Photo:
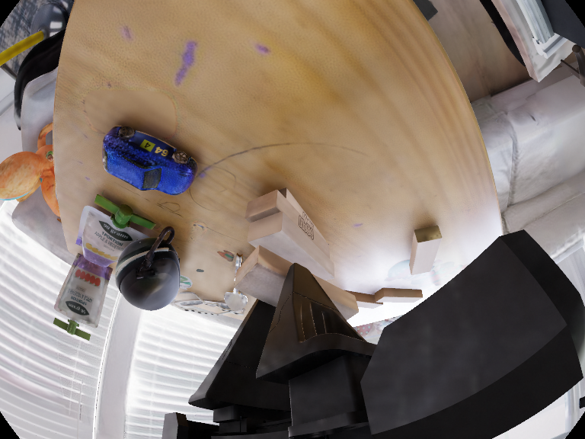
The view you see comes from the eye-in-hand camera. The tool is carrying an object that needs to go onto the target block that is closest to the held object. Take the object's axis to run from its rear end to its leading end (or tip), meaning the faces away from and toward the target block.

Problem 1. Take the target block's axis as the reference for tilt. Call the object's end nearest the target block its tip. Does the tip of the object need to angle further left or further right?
Further right

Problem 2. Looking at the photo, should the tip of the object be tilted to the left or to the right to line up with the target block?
To the right.

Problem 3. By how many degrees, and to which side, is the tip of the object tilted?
4° to the left

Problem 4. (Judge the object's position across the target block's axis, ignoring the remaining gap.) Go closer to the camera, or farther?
Farther.

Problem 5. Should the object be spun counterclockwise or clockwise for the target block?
Clockwise

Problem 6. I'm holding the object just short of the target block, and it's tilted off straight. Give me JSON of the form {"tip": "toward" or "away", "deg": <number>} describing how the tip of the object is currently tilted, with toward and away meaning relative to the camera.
{"tip": "away", "deg": 20}

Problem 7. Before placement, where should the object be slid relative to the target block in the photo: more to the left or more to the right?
It should be slid more to the left.

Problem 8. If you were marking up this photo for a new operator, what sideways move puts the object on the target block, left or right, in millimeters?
Left, 2.7 mm

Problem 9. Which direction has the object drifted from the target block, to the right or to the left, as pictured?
It has drifted to the right.
